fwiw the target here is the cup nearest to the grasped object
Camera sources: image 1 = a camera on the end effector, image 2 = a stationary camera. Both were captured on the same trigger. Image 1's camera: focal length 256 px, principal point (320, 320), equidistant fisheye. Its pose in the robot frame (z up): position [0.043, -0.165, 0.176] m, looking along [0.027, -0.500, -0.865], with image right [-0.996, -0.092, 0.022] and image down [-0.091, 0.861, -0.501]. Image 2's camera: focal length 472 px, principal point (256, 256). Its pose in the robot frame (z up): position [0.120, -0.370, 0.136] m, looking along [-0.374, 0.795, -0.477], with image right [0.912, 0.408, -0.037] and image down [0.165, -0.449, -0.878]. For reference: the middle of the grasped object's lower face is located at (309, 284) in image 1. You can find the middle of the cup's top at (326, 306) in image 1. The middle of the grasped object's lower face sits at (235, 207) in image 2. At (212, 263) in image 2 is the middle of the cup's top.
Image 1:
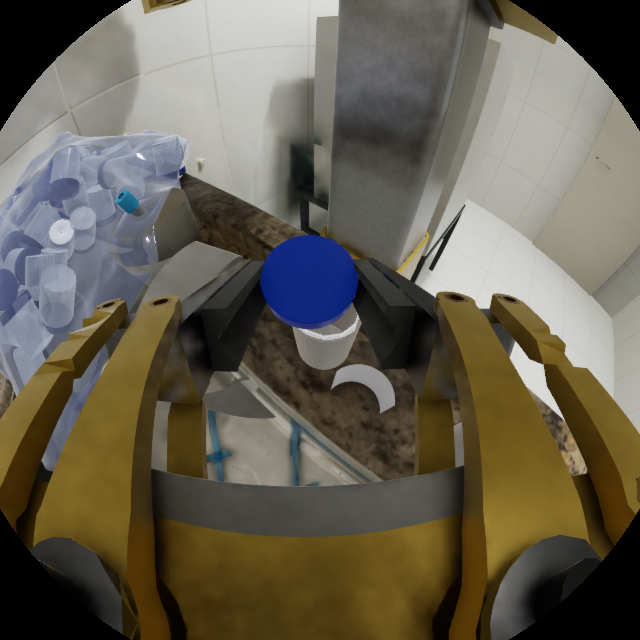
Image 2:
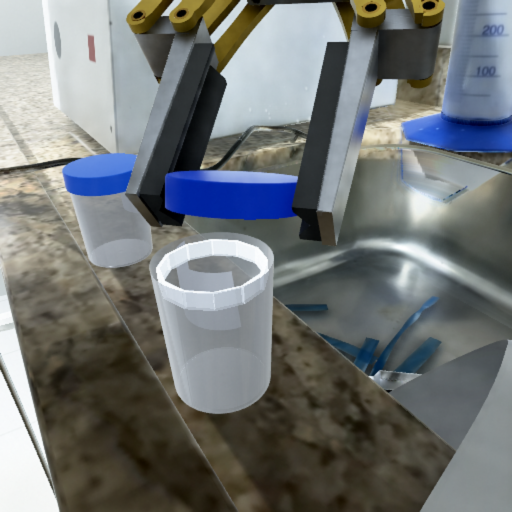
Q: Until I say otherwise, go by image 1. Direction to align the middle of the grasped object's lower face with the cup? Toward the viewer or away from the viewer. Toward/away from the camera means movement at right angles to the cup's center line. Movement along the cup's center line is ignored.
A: away
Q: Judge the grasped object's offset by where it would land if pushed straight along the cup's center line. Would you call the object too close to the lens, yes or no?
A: Yes
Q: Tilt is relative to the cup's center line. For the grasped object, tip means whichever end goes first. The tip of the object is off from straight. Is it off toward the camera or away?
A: away
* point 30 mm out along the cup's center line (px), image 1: (329, 272)
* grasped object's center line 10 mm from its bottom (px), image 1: (309, 275)
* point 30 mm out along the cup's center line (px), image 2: (204, 183)
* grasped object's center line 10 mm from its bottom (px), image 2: (236, 176)
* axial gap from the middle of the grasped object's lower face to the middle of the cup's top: 22.0 mm
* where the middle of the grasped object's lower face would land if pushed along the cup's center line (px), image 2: (239, 265)
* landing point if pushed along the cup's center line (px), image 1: (309, 308)
